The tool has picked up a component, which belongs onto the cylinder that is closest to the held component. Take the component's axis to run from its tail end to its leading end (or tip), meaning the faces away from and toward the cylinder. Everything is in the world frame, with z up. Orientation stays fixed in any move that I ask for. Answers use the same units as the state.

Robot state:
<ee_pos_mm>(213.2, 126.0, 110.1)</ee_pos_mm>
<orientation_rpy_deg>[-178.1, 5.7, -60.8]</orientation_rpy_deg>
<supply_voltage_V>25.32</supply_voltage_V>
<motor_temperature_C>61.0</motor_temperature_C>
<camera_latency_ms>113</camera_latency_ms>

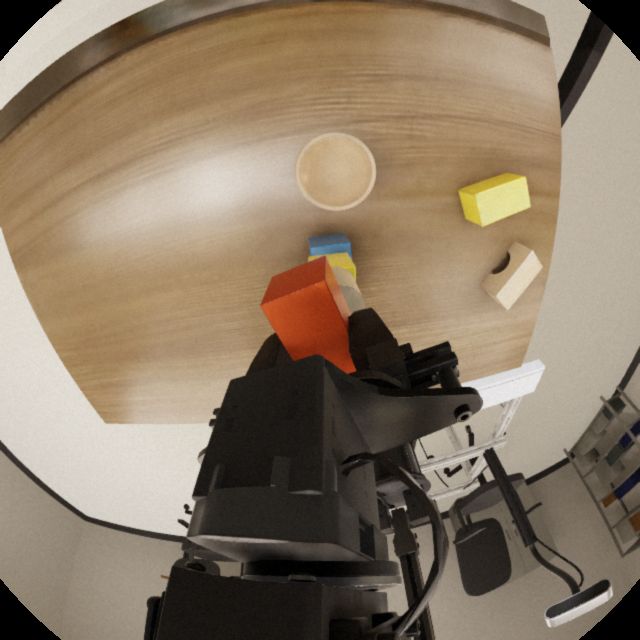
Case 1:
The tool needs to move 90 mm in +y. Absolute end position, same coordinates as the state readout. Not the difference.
(213.2, 216.0, 110.1)

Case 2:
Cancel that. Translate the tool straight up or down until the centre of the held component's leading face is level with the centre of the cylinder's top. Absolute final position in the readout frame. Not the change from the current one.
(213.2, 126.0, 101.1)
